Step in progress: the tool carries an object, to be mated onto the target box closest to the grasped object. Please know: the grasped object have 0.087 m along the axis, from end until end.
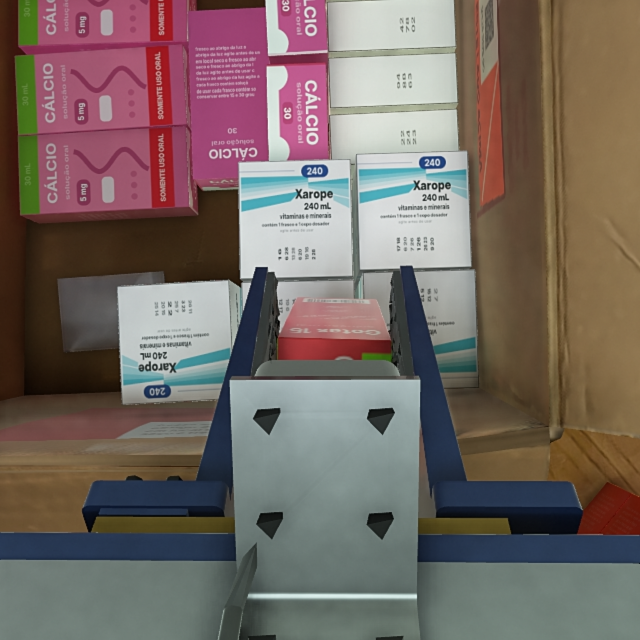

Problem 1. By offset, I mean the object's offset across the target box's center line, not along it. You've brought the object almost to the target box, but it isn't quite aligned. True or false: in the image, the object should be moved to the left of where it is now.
True
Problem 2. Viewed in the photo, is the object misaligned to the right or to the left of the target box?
Right
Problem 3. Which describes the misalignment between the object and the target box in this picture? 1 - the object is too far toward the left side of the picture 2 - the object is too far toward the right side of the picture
2
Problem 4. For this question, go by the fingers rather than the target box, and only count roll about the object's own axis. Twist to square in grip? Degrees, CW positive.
-1.8°
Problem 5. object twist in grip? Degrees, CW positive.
+1.8°
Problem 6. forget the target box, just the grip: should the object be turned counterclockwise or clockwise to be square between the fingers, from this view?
counterclockwise
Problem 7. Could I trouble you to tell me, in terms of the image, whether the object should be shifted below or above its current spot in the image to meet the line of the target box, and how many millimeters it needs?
Above, 3 mm
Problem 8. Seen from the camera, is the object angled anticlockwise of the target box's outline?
No
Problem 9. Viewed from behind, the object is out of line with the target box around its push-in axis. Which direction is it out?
Clockwise
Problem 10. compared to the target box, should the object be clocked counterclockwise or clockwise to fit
counterclockwise
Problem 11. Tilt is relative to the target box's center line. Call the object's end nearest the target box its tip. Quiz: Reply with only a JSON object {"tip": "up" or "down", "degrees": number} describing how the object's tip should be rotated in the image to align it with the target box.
{"tip": "down", "degrees": 12.0}
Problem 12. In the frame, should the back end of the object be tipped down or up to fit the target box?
up
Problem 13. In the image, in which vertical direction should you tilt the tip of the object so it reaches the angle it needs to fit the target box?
Down
